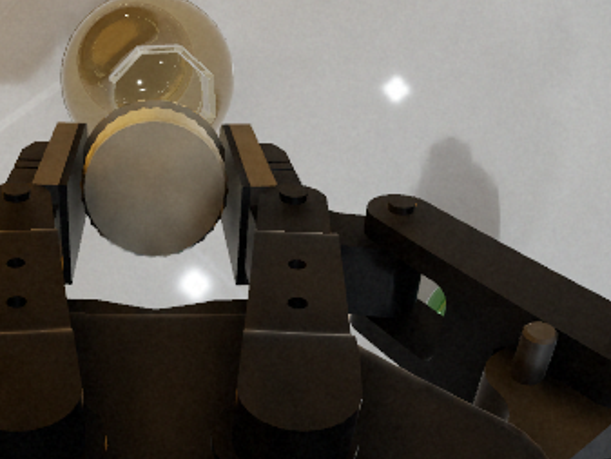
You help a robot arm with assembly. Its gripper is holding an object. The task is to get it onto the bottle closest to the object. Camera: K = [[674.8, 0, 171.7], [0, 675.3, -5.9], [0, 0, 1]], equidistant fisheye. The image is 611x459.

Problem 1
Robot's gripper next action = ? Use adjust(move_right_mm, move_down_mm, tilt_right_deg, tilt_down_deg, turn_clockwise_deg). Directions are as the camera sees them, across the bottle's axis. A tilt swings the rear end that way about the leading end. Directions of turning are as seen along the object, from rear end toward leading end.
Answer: adjust(2.9, -15.4, 3, 0, 0)
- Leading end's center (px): (153, 172)
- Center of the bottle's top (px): (163, 99)
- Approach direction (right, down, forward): [-0.09, 0.04, 0.99]
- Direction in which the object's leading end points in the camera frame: [-0.03, 0.04, 1.00]
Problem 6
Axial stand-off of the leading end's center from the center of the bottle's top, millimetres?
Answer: Unclear when looking along the axis: probably 6 to 23 mm. A look from the side would help.
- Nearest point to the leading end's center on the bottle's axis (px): (166, 104)
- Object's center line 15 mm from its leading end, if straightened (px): (158, 188)
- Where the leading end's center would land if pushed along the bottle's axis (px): (151, 163)
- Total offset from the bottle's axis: 15.7 mm
